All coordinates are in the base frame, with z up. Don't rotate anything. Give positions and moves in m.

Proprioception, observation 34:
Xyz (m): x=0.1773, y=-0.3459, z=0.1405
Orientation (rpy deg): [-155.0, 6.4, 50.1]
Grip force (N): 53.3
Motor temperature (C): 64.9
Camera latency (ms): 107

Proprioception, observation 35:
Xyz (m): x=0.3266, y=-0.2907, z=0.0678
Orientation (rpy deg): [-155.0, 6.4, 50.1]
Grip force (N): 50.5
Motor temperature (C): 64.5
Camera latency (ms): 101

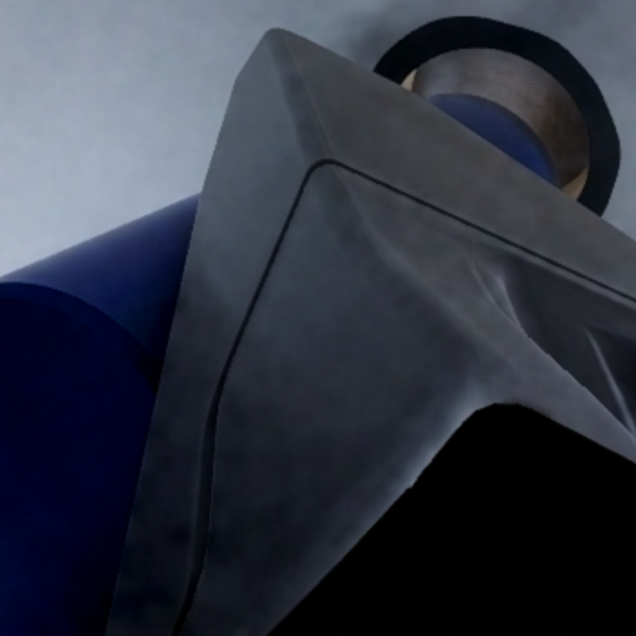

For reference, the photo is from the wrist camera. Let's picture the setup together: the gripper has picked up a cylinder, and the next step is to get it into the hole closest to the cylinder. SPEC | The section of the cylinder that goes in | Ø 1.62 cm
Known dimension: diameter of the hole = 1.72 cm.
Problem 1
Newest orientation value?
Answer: [-155.0, 6.4, 50.1]

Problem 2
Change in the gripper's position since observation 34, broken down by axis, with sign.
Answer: x=0.1493, y=0.0552, z=-0.0727

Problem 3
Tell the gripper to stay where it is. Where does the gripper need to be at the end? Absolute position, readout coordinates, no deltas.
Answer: x=0.3266, y=-0.2907, z=0.0678

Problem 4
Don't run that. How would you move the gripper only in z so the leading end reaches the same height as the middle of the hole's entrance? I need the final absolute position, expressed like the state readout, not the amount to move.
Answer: x=0.3266, y=-0.2907, z=0.0589
